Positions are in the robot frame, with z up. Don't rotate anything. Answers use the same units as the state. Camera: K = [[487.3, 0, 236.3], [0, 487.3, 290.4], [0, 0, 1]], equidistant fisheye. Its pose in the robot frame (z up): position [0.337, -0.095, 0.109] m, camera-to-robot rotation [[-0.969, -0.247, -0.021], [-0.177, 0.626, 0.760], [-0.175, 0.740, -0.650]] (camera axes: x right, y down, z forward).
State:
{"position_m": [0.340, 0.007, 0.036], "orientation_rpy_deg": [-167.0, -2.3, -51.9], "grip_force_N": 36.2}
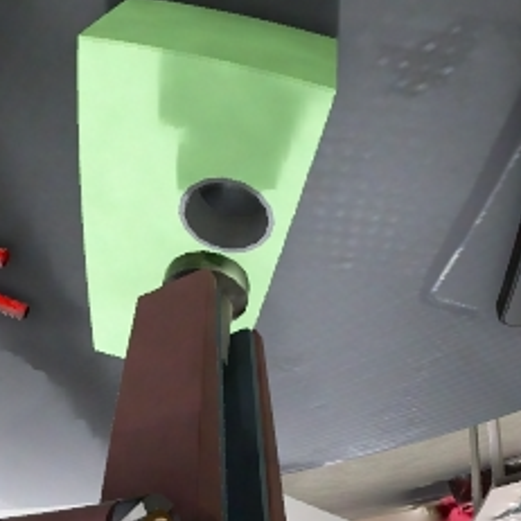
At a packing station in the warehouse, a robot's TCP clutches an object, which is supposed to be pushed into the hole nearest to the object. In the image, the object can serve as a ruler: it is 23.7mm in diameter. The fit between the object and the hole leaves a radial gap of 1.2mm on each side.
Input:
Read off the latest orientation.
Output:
[-167.0, -2.3, -51.9]
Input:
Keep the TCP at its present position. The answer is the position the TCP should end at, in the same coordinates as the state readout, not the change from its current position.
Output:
[0.340, 0.007, 0.036]
